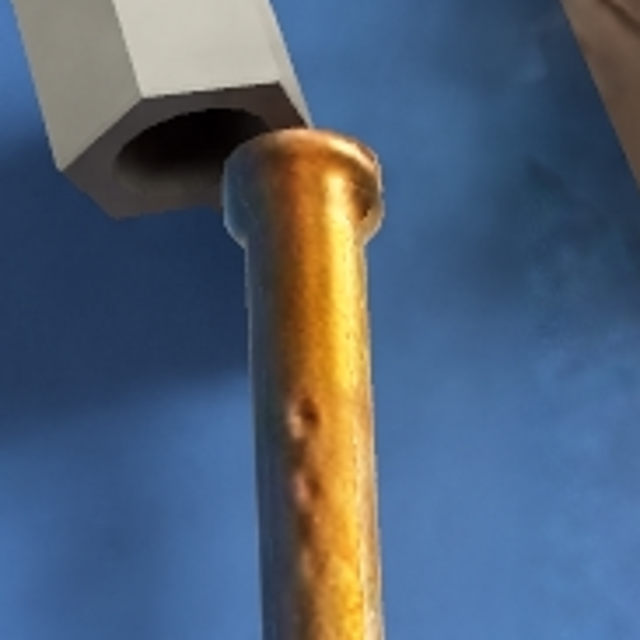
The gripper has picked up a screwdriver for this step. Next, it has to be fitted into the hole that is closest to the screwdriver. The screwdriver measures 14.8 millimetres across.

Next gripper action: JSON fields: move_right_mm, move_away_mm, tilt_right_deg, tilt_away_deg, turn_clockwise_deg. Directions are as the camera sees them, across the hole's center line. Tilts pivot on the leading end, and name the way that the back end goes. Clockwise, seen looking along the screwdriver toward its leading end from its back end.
{"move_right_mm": -9.7, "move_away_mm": -0.9, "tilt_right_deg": 14, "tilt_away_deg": 7, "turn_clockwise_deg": 0}
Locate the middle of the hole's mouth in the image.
(192, 153)
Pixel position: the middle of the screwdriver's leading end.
(301, 161)
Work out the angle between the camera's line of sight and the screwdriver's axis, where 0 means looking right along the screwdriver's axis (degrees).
57°
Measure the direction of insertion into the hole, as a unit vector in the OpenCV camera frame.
[-0.31, -0.89, 0.35]
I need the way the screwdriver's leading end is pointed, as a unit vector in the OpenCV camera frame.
[-0.06, -0.89, 0.46]
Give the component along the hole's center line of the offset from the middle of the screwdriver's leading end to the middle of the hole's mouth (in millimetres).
4 mm
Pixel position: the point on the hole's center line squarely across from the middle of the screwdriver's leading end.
(203, 188)
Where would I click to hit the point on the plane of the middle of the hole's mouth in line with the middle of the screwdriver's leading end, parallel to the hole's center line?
(289, 127)
